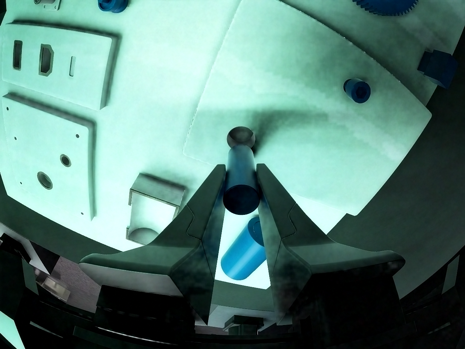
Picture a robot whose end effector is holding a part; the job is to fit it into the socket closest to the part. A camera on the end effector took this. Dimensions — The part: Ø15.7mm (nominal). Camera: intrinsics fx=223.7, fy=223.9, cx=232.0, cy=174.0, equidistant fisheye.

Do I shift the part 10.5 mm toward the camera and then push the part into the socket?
Not yet. Tilt the part's back end 7 deg away from the camera, pivoting on its leading end. Then make that move, and push it straight in.
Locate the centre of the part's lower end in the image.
(240, 155)
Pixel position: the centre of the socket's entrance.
(241, 139)
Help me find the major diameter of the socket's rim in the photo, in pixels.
28 px
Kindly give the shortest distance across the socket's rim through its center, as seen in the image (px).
25 px
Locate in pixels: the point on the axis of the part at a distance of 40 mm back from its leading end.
(241, 190)
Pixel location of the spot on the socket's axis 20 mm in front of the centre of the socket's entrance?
(241, 156)
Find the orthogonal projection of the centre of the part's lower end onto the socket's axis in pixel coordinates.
(241, 140)
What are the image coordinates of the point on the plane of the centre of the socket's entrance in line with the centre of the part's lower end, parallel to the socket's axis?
(240, 154)
